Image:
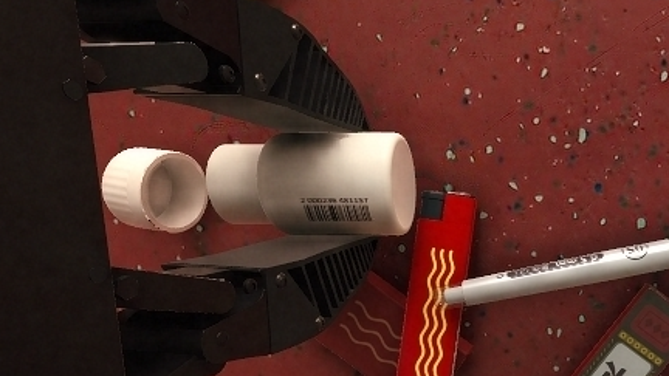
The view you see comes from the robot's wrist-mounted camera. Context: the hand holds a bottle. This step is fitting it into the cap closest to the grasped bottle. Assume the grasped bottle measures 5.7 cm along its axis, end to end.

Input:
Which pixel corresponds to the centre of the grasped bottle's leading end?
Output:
[232, 184]
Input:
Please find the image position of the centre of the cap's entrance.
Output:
[177, 193]
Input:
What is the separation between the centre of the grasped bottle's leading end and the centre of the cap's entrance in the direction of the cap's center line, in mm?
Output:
35 mm
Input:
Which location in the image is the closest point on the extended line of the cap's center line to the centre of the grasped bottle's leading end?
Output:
[263, 205]
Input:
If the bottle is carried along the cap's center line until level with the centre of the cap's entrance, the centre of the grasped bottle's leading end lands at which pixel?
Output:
[138, 171]
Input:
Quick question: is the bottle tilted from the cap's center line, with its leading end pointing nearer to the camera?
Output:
yes
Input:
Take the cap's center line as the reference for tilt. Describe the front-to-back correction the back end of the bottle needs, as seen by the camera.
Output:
Leaning toward the camera
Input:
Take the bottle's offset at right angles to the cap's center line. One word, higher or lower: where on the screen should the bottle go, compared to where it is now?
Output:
lower
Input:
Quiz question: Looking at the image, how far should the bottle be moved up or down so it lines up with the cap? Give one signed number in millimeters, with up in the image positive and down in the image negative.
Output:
-6 mm
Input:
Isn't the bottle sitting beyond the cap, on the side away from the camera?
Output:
No
